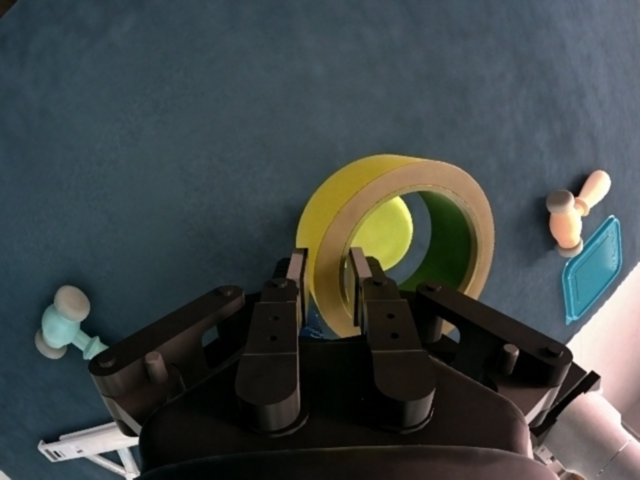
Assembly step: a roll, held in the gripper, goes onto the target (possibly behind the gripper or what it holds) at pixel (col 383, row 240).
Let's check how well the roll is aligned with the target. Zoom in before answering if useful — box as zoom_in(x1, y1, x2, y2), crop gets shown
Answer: zoom_in(280, 120, 530, 370)
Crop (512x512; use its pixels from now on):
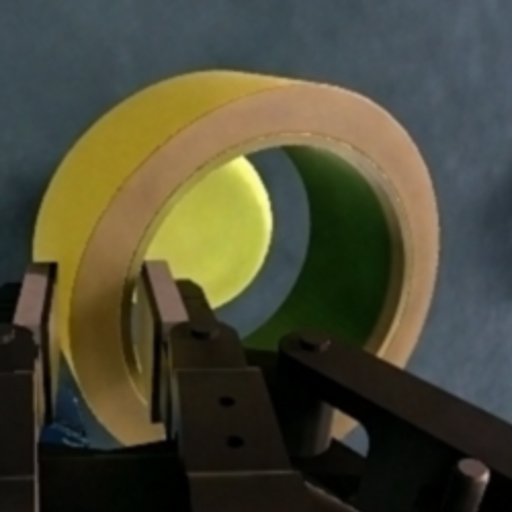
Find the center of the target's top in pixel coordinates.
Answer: (212, 247)
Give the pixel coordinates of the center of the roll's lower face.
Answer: (203, 241)
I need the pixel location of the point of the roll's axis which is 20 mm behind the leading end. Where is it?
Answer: (231, 262)
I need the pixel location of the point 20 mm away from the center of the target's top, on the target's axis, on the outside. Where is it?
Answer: (237, 266)
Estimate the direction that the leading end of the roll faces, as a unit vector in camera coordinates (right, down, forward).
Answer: [-0.22, -0.29, 0.93]
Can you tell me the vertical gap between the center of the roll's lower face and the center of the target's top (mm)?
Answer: 3.5 mm
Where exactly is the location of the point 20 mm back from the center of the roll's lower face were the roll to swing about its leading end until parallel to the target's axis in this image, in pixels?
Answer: (228, 260)
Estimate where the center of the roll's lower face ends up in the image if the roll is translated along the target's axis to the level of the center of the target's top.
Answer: (199, 238)
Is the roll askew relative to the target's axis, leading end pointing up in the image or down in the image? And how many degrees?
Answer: Up, 2 deg
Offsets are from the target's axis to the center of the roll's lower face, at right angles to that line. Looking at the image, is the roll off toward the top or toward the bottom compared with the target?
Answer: It's off toward the top of the image.
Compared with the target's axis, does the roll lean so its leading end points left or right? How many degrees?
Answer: Left, 3 deg
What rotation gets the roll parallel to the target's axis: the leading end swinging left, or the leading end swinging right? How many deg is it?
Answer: Right, 3 deg
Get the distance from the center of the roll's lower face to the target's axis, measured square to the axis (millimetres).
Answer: 5.4 mm
